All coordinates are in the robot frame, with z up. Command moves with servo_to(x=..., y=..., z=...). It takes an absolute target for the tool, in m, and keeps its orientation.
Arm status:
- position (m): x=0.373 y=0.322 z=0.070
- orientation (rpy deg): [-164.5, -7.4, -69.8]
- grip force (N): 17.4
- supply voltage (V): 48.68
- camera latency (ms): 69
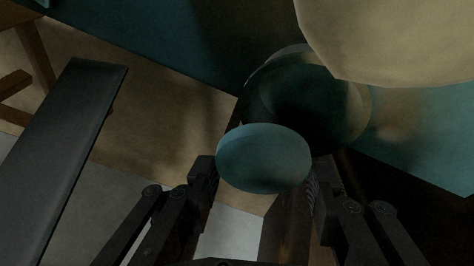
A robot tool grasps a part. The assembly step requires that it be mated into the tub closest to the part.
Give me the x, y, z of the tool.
x=0.373 y=0.322 z=0.070
